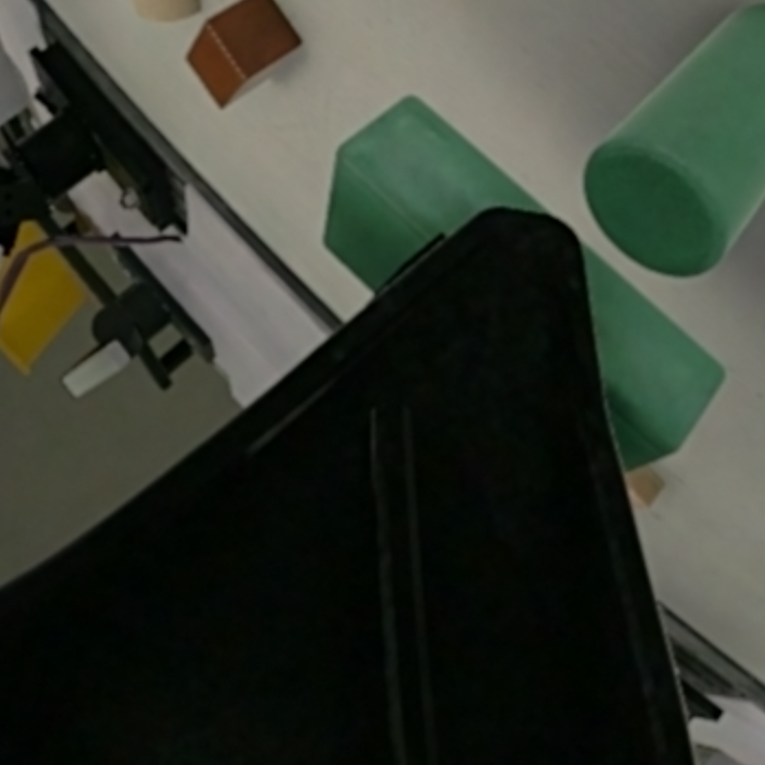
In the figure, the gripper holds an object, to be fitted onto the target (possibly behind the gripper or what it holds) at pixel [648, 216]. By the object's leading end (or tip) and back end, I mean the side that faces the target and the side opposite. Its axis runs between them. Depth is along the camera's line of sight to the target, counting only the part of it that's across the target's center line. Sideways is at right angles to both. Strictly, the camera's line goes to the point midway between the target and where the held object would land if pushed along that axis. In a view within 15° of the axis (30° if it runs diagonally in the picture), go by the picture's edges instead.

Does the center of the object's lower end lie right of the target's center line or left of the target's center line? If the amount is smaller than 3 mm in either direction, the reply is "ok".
Left

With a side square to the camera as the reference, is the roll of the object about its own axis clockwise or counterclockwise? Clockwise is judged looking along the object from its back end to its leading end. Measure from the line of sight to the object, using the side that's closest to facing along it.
Counterclockwise

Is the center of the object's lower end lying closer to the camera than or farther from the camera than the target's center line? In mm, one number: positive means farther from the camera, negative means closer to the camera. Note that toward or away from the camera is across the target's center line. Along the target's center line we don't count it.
-4

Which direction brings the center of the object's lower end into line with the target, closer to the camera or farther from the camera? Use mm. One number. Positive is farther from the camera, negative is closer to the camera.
4

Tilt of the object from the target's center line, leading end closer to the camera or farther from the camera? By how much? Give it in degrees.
0 deg

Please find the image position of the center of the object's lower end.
(538, 269)

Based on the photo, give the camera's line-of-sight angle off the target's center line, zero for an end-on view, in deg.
50 deg

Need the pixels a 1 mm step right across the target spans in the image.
5.6

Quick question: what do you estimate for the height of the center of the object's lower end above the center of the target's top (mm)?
26 mm

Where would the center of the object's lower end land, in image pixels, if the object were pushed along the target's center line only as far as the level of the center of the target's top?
(625, 176)
